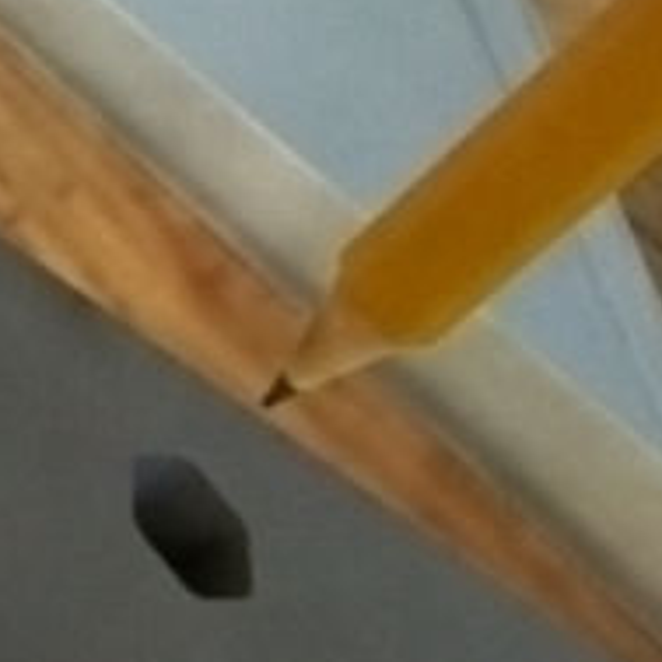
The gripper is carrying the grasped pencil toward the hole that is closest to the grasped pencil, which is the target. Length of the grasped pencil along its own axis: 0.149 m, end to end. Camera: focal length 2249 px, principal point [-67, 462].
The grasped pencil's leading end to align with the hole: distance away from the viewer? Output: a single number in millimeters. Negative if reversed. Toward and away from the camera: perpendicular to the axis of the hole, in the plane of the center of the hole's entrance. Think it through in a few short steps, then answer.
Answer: Leading end at [264, 405], hole at [192, 526]
Gap along the axis ≈ 9.8 mm
Pushed straight in, it lands at [156, 480]
Its miss has a component of 4.1 px toward the viewer
Scale that way ≈ 7.85 px/mm
Offset = 4.1 / 7.85 = 0.5 mm
Final answer: 0.5

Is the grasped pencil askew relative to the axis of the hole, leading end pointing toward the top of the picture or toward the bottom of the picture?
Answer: Down

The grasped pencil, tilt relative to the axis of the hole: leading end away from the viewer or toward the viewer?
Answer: Away

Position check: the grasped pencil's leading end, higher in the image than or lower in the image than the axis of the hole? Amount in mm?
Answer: Higher, 3.9 mm
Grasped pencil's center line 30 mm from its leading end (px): [604, 104]
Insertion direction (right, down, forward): [-0.65, 0.49, 0.58]
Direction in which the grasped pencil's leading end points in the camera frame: [-0.53, 0.54, 0.66]
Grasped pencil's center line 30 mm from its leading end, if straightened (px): [655, 135]
